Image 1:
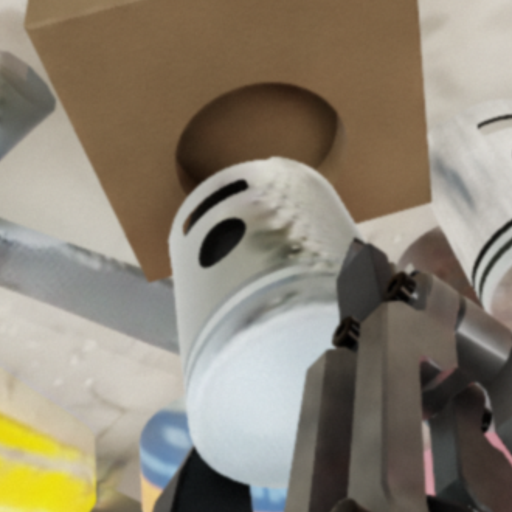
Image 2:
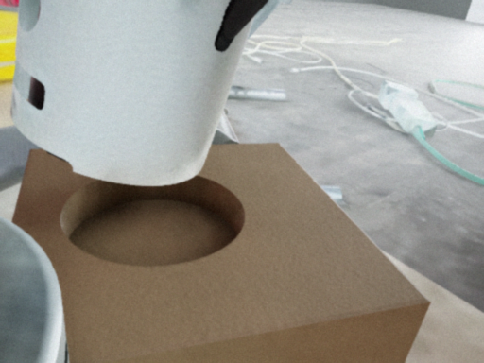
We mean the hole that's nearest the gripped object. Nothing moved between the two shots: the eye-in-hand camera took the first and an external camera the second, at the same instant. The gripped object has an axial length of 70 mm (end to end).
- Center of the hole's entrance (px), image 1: (263, 158)
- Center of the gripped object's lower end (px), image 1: (259, 237)
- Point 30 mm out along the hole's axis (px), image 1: (282, 222)
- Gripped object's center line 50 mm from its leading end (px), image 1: (296, 347)
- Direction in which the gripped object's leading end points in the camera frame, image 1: [-0.21, -0.44, 0.87]
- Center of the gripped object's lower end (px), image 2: (116, 138)
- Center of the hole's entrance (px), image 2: (157, 209)
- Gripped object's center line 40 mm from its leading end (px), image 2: (142, 6)
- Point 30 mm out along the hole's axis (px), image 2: (158, 123)
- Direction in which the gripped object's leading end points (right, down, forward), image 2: [-0.31, 0.84, 0.44]
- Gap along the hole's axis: 22.1 mm
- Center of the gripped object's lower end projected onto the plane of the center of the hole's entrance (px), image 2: (117, 199)
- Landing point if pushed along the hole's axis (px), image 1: (248, 190)
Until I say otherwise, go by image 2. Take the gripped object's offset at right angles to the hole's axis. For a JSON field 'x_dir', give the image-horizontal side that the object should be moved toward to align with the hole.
right
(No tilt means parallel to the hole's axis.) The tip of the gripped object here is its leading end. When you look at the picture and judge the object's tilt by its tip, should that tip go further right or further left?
The tip should go further right.
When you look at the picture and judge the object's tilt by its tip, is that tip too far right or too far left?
The tip is too far left.
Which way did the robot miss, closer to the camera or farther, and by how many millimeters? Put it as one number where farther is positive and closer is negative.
+6.6 mm
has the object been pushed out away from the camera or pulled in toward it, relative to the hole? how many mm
pushed out away from the camera, 6.6 mm
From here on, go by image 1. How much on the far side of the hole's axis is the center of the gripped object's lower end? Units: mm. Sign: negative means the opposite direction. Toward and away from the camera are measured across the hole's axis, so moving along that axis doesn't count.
12.0
